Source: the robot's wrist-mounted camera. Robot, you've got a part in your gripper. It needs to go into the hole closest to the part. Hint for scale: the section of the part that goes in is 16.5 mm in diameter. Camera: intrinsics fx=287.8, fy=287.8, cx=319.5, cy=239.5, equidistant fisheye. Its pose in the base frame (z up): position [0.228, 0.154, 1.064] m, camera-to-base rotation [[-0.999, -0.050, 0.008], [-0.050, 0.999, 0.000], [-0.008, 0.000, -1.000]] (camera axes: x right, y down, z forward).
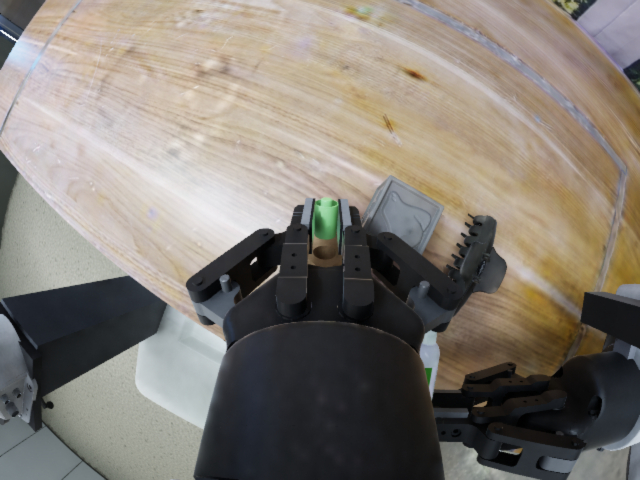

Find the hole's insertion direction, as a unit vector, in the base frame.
[0.00, 0.83, -0.56]
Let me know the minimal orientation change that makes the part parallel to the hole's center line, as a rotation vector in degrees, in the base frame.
[-7, 0, -1]
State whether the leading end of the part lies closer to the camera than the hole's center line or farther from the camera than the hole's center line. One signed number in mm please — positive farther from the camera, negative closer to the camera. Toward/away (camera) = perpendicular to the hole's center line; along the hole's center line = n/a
-2
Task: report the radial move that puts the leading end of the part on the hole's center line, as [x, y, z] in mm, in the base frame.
[-0.2, -0.9, -1.3]
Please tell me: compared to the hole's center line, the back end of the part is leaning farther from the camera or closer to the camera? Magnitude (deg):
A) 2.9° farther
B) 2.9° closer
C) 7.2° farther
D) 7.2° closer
C
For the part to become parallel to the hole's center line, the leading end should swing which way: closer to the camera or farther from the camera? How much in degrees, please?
Farther, 7.2°
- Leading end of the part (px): (325, 234)
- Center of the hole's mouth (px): (324, 252)
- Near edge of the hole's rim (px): (324, 259)
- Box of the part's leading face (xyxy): [314, 230, 336, 239]
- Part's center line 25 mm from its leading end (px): (326, 201)
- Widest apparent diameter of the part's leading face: 22 px
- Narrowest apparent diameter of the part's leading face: 10 px
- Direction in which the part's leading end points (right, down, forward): [-0.03, 0.89, 0.46]
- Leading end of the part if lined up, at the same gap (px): (325, 233)
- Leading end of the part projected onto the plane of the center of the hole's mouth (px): (324, 253)
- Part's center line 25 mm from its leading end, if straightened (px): (327, 203)
